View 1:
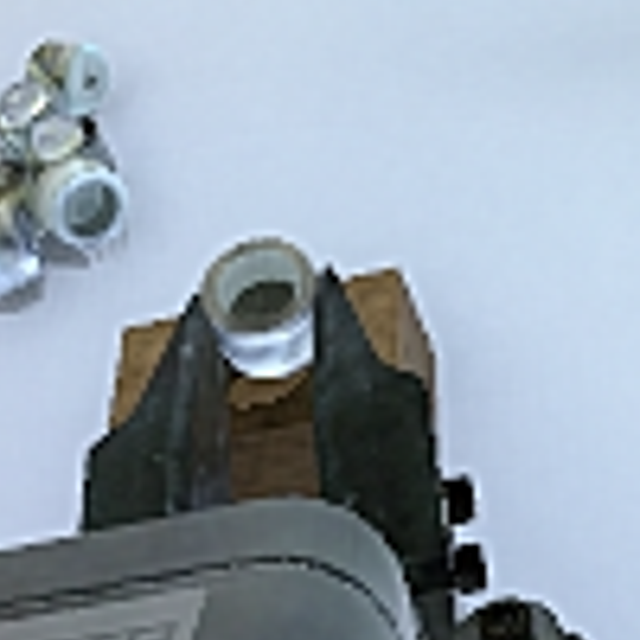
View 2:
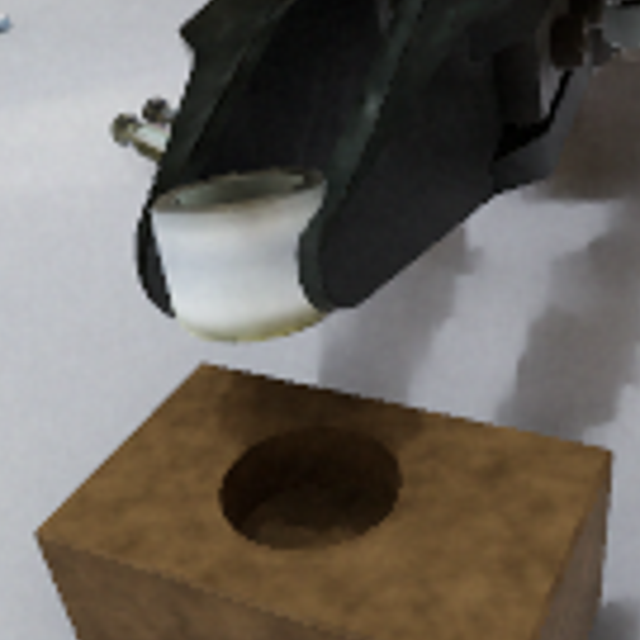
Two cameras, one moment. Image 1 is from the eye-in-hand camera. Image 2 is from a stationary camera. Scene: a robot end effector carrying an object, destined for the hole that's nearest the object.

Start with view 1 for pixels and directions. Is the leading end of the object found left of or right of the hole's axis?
Right
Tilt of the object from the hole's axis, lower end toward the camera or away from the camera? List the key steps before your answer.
If it were straight, the object would be seen about 48° from end-on
It's seen about 36° from end-on
Its tail end leans 48 - 36 = 12° toward the camera, so its lower end points away from the camera
Final answer: Away
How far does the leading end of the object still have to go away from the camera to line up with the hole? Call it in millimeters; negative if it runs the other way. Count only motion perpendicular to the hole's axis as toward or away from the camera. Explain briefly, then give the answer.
View 1: lower end at (276, 335), hole at (260, 362)
View 2: lower end at (263, 321), hole at (310, 483)
Let g be the gap along the axis, d the offset away from view 1's camera, and s the offset to the right in view 1
s ≈ 3.6 mm
In view 1 it looks 2.1 mm out along the axis: 0.74 g + 0.67 d - 0.01 s = 2.1
In view 2 it looks 14.7 mm out along the axis: 0.75 g - 0.65 d + 0.13 s = 14.7
Solving: g = 11.1 mm, d = -9.1 mm
Final answer: 9.1
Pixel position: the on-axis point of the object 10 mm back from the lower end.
(260, 292)
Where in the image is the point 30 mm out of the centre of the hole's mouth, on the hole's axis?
(178, 208)
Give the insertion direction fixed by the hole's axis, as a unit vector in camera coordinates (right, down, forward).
[0.38, 0.64, 0.67]
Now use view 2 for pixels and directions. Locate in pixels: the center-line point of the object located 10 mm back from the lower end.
(242, 208)
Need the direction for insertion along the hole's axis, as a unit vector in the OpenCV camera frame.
[0.10, 0.78, 0.61]
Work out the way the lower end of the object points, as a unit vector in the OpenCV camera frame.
[0.14, 0.90, 0.42]
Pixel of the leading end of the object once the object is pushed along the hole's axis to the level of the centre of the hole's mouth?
(281, 420)
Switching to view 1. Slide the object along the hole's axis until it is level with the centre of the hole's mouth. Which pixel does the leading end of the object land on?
(304, 390)
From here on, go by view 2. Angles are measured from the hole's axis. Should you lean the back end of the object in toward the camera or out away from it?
toward
